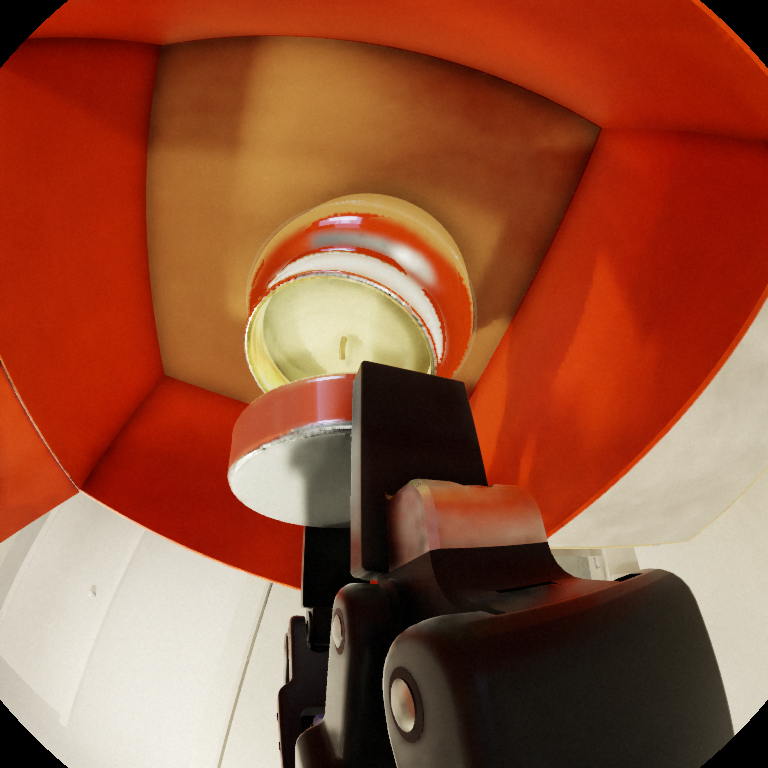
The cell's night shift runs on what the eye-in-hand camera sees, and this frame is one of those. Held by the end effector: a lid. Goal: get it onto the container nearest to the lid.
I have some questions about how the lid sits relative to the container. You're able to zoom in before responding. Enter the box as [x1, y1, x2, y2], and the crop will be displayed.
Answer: [200, 170, 580, 550]
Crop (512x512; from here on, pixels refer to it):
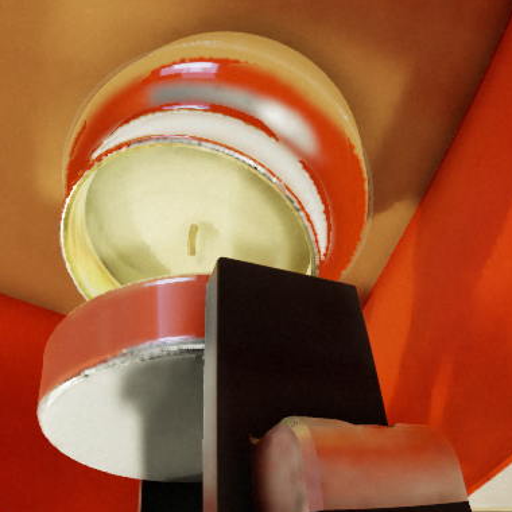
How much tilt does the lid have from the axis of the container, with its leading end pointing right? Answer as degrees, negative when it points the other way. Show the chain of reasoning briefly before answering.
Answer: Leading end at (202, 375)
10 mm back along its center line: (205, 420)
If it were straight, that would be at (191, 415)
The difference has a component of 15.4 px right
At about 5.23 px/mm, that's 15.4 / 5.23 = 2.9 mm
Its rear end leans asin(2.9 / 10) = 17° that way, so its leading end points left
Answer: -17
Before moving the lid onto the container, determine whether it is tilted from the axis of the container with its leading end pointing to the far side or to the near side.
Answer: near side
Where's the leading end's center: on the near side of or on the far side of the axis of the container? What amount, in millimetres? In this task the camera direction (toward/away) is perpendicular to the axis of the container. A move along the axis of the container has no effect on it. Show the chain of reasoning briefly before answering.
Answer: Leading end at (202, 375), container at (181, 267)
Gap along the axis ≈ 16.8 mm
Pushed straight on, it lands at (217, 319)
Its miss has a component of 37.8 px to the far side
Scale that way ≈ 3.36 px/mm
Offset = 37.8 / 3.36 = 11.2 mm
Answer: far side, 11.2 mm
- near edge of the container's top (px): (219, 143)
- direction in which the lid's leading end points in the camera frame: [-0.11, -0.76, 0.64]
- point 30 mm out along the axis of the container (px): (137, 375)
